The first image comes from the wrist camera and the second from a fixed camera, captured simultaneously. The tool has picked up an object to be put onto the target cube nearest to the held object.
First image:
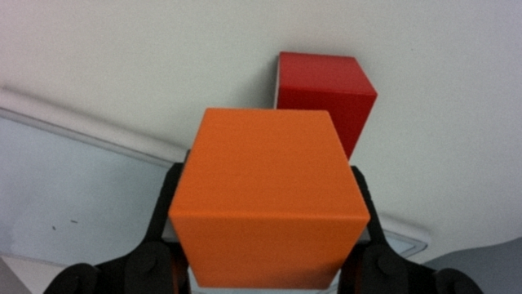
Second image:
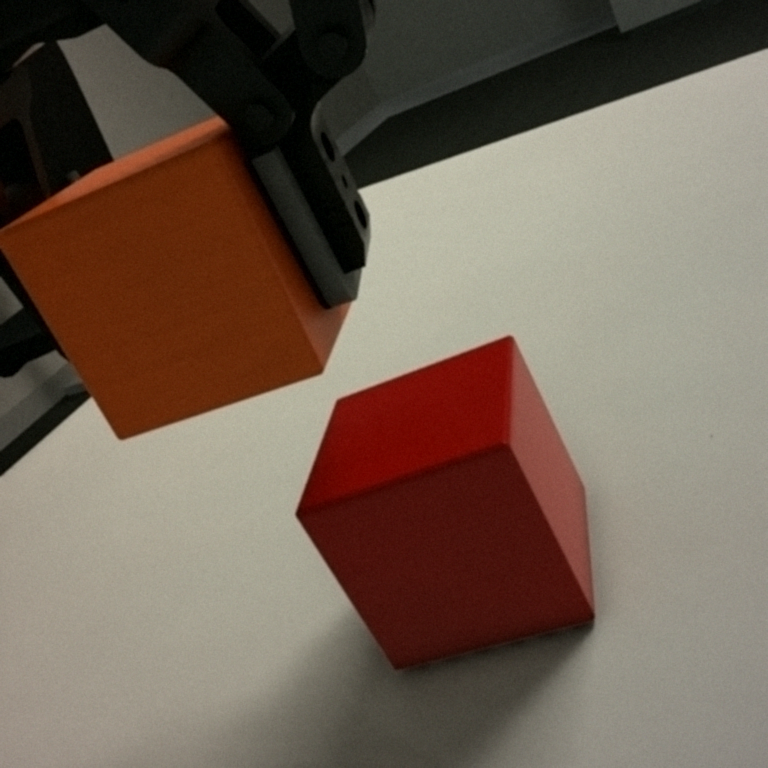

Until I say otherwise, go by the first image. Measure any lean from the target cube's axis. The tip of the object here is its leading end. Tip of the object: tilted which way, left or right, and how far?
4° to the left

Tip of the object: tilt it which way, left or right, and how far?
4° to the right

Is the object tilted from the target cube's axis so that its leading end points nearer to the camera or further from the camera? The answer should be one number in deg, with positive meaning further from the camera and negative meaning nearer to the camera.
1

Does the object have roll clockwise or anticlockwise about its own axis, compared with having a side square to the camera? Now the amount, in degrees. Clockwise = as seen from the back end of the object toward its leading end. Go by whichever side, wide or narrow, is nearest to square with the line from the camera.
clockwise, 2 deg

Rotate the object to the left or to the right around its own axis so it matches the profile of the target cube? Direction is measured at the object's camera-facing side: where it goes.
right

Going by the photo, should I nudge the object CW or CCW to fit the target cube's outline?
Nudge it 2° CW.
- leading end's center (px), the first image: (264, 153)

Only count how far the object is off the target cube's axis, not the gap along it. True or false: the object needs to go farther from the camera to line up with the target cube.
True

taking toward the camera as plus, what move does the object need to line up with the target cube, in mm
-8.8 mm

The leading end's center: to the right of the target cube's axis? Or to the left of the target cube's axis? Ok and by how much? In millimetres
left, 28.1 mm

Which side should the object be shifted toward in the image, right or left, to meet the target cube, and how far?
Right, 28.1 mm
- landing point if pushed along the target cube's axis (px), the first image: (267, 121)
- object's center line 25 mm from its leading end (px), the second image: (198, 263)
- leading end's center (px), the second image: (248, 359)
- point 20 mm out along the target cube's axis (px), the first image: (322, 153)
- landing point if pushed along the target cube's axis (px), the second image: (303, 448)
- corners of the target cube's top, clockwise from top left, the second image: (335, 398), (512, 332), (507, 442), (291, 514)
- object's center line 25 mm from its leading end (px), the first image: (265, 195)
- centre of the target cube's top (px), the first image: (318, 129)
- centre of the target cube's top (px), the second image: (409, 417)
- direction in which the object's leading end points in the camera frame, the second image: [0.39, 0.84, 0.38]

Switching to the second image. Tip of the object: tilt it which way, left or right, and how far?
4° to the right

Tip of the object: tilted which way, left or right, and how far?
4° to the left

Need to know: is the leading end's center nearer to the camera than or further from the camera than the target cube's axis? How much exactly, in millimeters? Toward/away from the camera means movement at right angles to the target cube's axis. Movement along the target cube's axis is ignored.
further, 15.0 mm

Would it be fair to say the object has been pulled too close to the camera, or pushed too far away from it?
pushed

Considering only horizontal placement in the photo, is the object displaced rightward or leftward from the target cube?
It's displaced leftward.
